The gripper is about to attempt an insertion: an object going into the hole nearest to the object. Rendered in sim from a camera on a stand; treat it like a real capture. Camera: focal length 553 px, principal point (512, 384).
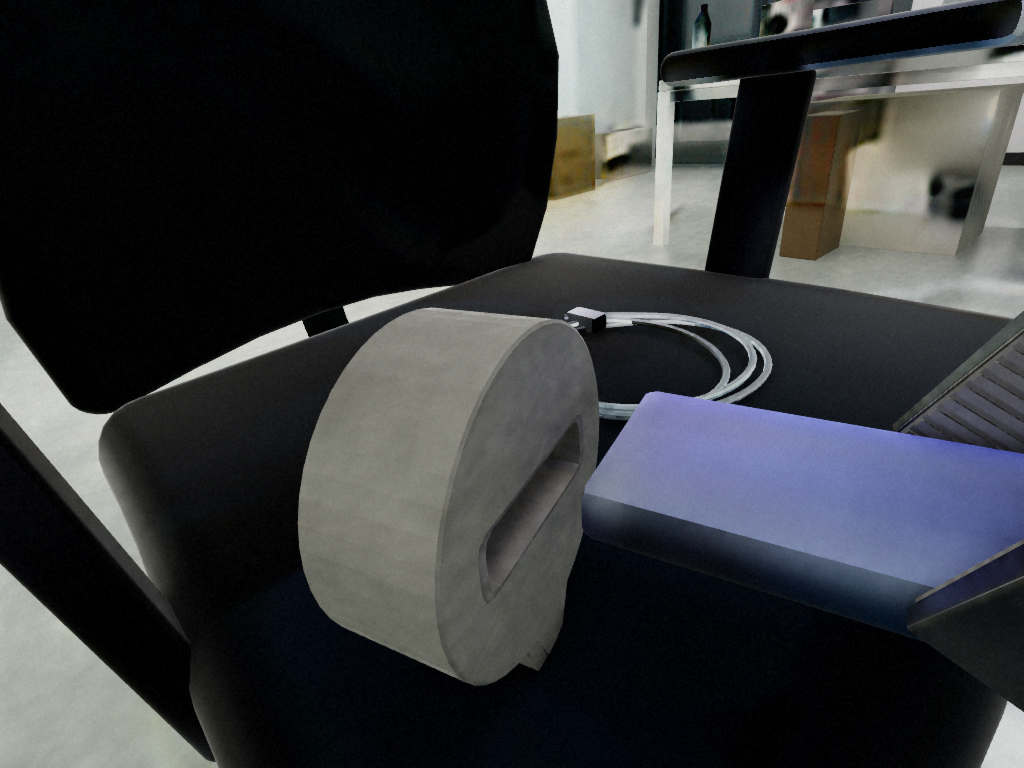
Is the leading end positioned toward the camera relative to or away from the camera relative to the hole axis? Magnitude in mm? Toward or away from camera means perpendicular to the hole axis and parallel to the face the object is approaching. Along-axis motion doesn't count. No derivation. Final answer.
away, 5.2 mm
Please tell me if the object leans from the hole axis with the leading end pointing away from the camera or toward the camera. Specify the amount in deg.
0°
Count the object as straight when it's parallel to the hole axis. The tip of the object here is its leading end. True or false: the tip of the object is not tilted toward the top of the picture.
False
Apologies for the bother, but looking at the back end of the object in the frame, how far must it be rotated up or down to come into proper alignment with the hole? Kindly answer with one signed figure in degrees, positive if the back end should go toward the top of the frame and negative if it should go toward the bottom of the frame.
+2°
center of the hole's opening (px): (540, 496)
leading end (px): (615, 453)
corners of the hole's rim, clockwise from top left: (578, 416), (580, 465), (491, 599), (483, 541)
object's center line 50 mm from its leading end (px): (814, 499)
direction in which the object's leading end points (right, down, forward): [-0.87, -0.16, 0.46]
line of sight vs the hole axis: 69°
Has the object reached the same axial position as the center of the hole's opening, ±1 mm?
no
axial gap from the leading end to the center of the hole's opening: 17.2 mm
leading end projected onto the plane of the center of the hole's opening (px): (558, 441)
